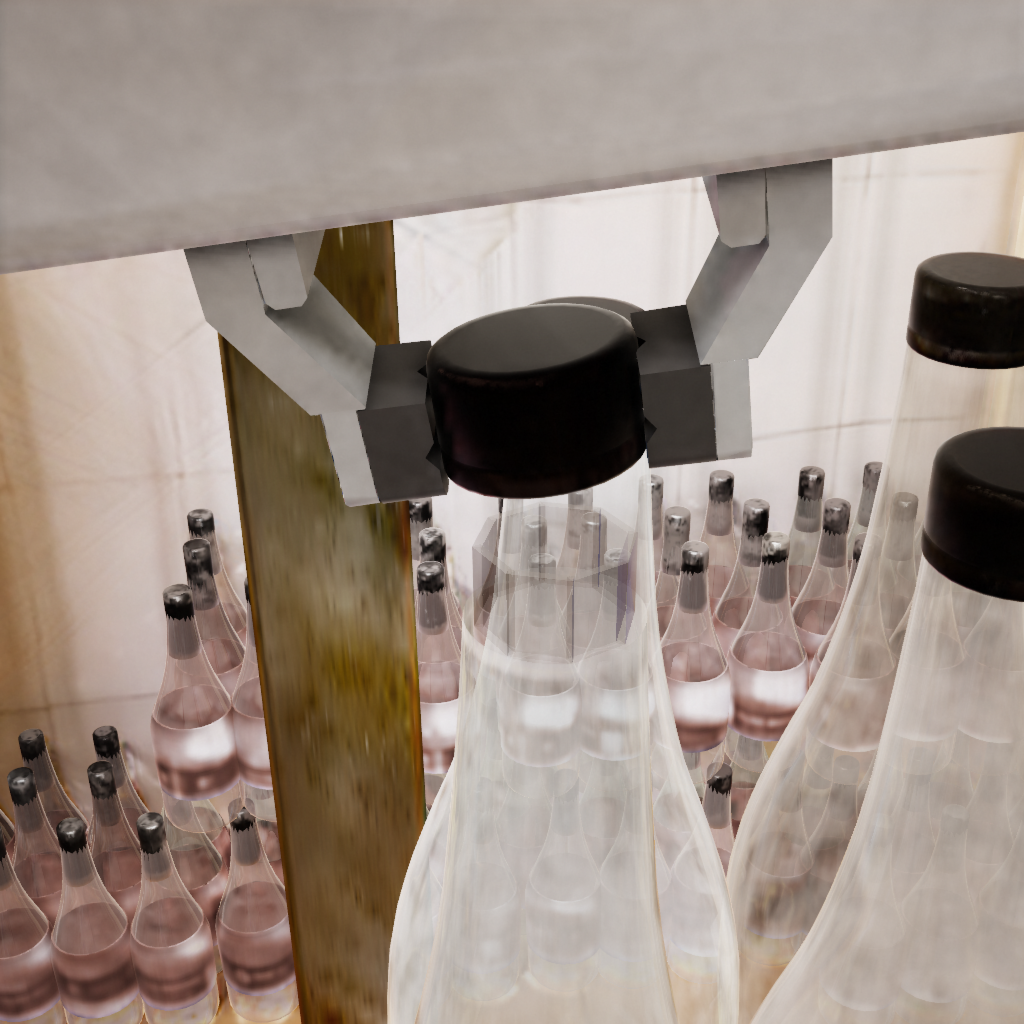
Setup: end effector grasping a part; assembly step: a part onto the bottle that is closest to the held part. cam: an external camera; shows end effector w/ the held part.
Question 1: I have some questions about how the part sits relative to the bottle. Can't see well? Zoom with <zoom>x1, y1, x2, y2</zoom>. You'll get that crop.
<zoom>410, 330, 770, 690</zoom>
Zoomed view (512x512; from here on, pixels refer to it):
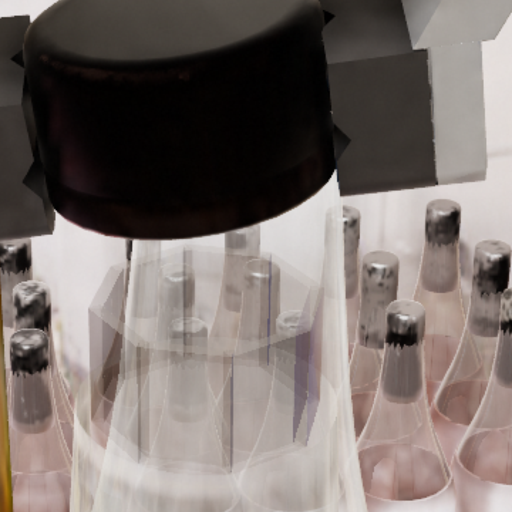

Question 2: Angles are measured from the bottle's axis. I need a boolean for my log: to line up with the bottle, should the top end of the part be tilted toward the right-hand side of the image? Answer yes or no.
yes

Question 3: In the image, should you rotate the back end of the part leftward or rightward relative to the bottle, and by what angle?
Rightward, 7°

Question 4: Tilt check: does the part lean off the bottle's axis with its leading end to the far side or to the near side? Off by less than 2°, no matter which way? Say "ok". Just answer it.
ok

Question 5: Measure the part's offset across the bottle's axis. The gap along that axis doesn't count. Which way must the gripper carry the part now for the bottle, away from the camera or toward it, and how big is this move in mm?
Toward the camera, 4.5 mm.

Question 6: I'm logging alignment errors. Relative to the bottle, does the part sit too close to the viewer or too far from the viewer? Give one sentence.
It sits too far from the viewer.
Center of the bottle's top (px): (207, 297)
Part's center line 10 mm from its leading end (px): (179, 81)
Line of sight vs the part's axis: 65°
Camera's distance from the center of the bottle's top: 19.9 cm
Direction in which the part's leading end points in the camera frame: [0.14, 0.88, 0.46]
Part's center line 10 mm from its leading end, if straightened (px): (192, 80)
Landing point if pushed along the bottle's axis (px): (192, 276)
